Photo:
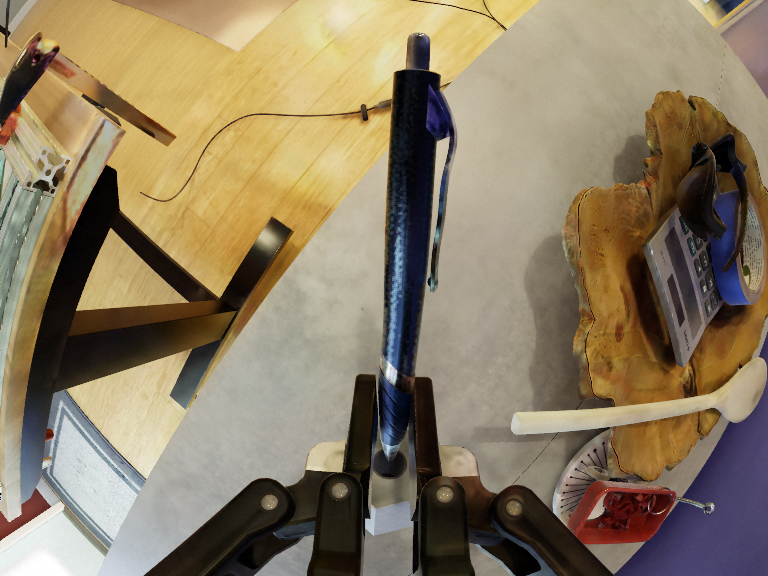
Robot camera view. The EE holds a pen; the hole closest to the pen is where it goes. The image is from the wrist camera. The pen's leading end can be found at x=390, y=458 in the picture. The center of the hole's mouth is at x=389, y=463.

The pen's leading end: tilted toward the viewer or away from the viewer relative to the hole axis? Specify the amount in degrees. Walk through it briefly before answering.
Leading end at x=390, y=458
50 mm back along its center line: x=398, y=369
If it were straight, that would be at x=399, y=384
The difference has a component of 15.6 px away from the viewer
At about 2.41 px/mm, that's 15.6 / 2.41 = 6.5 mm
Its back end leans asin(6.5 / 50) = 7° that way, so its leading end points toward the viewer
=> 7° toward

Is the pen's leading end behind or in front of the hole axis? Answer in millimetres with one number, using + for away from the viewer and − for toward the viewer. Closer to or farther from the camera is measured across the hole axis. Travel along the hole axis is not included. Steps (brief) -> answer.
Leading end at x=390, y=458, hole at x=389, y=463
Gap along the axis ≈ 1.5 mm
Pushed straight in, it lands at x=389, y=460
Its miss has a component of 3.3 px away from the viewer
Scale that way ≈ 2.07 px/mm
Offset = 3.3 / 2.07 = 1.6 mm
=> 1.6

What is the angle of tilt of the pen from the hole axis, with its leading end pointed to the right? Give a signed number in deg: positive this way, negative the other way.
1
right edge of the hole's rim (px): x=405, y=465
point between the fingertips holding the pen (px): x=394, y=391
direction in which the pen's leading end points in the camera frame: [-0.04, 0.89, 0.45]
